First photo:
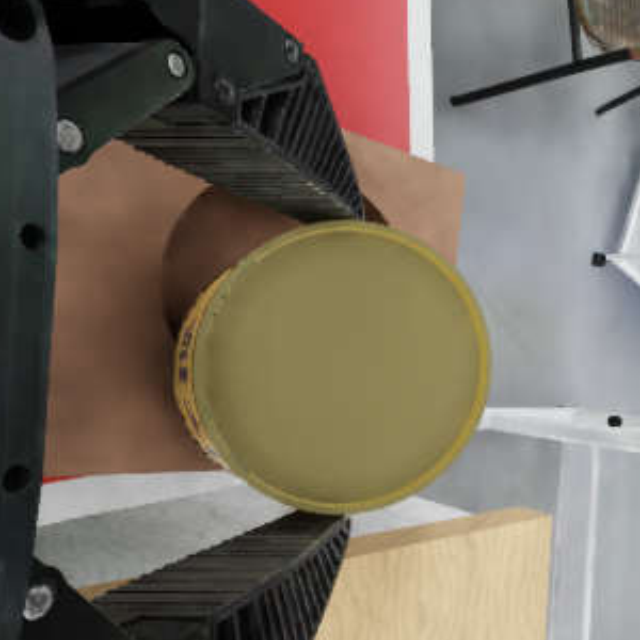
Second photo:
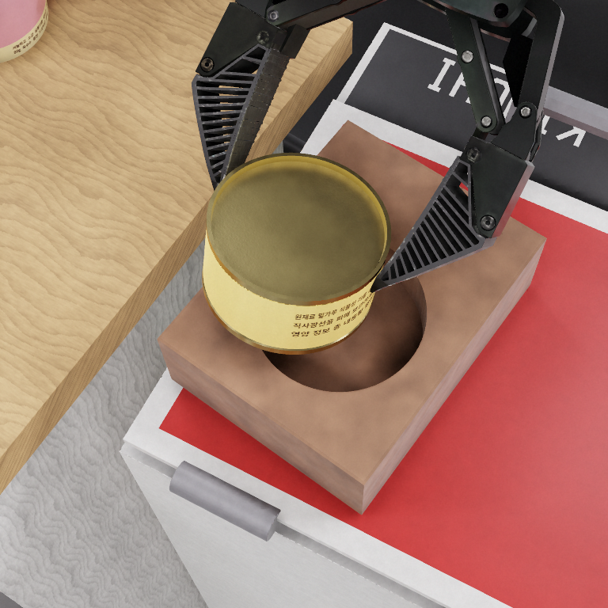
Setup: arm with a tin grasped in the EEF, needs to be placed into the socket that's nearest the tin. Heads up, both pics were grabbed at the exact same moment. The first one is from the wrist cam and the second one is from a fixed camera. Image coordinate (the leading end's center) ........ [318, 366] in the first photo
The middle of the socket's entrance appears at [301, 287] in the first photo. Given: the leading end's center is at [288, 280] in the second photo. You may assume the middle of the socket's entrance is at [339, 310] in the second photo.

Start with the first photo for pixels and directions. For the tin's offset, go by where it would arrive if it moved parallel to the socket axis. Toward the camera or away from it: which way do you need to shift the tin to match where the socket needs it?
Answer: Toward
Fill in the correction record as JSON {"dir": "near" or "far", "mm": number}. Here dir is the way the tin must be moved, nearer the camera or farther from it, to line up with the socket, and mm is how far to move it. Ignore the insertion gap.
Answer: {"dir": "near", "mm": 1.7}
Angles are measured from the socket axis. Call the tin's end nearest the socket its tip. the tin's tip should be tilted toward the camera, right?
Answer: yes
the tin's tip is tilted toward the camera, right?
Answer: no
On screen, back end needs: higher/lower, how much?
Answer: Lower, 3°
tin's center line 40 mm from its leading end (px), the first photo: [363, 364]
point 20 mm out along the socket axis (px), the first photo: [333, 285]
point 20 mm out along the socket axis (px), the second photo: [339, 289]
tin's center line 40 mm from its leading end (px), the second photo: [299, 223]
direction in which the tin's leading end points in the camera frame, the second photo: [-0.12, 0.55, 0.83]
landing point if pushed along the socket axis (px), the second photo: [289, 288]
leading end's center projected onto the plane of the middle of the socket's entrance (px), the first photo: [305, 364]
